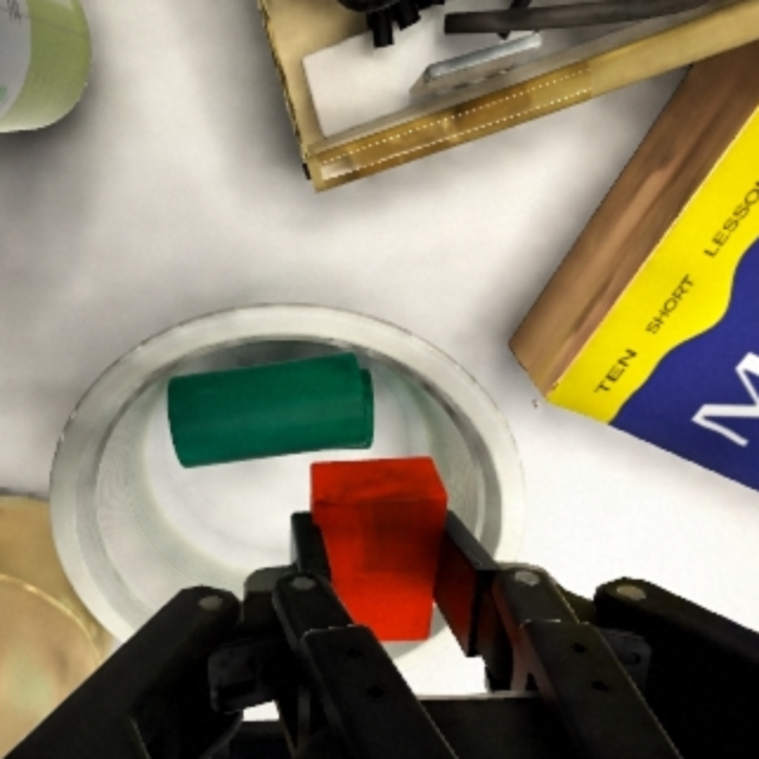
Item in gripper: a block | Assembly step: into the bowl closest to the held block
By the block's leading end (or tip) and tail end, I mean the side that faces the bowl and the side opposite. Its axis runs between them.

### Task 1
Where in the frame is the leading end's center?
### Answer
(366, 530)

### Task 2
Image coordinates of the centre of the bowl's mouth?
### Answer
(285, 537)

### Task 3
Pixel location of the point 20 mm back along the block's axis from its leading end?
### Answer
(375, 576)

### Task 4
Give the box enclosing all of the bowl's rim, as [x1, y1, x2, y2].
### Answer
[74, 336, 499, 682]

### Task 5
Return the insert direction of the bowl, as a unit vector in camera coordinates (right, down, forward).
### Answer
[0.01, -0.47, 0.88]

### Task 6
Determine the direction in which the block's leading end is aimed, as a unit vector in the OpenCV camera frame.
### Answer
[0.00, -0.46, 0.89]

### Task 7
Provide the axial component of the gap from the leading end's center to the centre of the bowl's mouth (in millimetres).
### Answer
18.6 mm

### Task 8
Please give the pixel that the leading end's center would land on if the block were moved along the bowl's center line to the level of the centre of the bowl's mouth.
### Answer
(359, 494)

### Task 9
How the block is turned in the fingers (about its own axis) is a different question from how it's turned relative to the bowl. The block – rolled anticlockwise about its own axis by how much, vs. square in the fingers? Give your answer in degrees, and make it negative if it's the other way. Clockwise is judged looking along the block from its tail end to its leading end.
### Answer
+2

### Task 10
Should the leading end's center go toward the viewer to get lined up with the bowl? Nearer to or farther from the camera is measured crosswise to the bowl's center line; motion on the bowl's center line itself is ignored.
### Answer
no
